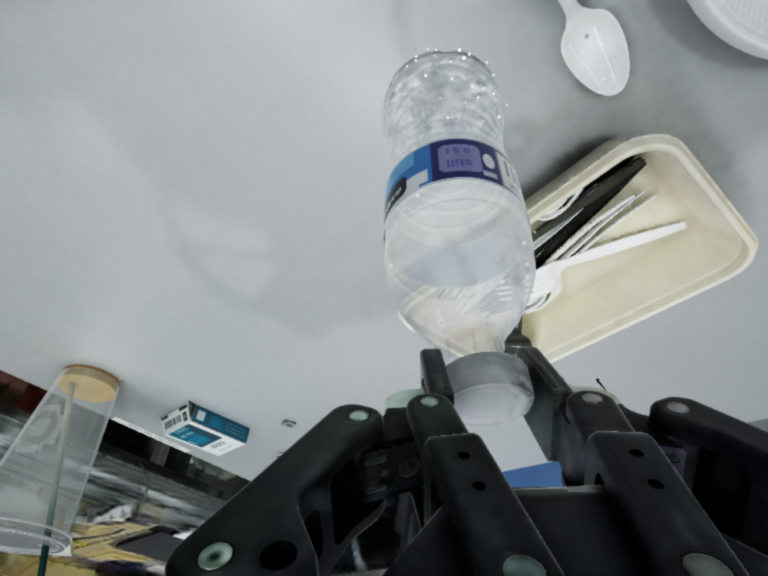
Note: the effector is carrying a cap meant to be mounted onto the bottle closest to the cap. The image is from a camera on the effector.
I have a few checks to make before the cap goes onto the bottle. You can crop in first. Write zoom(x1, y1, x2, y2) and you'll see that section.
zoom(410, 300, 560, 450)
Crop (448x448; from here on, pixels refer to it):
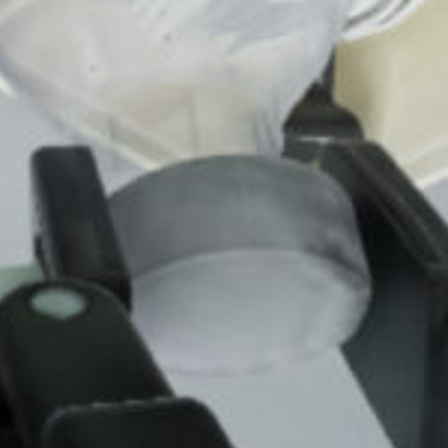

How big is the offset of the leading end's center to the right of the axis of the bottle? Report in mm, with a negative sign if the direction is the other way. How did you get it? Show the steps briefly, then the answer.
Leading end at (217, 223), bottle at (182, 212)
Gap along the axis ≈ 1.7 mm
Pushed straight on, it lands at (215, 209)
Its miss has a component of 32.6 px to the right
Scale that way ≈ 8.95 px/mm
Offset = 32.6 / 8.95 = 3.6 mm
Answer: 3.6

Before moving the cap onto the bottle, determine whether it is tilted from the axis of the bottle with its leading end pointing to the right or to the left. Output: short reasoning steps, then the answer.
Leading end at (217, 223)
10 mm back along its center line: (231, 304)
If it were straight, that would be at (228, 303)
The difference has a component of 3.3 px to the right
At about 9.45 px/mm, that's 3.3 / 9.45 = 0.3 mm
Its back end leans asin(0.3 / 10) = 2° that way, so its leading end points to the left
Answer: Left

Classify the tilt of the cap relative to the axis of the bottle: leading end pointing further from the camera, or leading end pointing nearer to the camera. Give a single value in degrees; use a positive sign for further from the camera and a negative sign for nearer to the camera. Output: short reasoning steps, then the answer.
If it were straight, the cap would be seen about 59° from end-on
It's seen about 60° from end-on
Its back end leans 60 - 59 = 1° further from the camera, so its leading end points nearer to the camera
Answer: -1

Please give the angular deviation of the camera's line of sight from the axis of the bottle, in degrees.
58°

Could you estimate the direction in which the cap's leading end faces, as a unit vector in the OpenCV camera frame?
[-0.02, -0.75, 0.66]
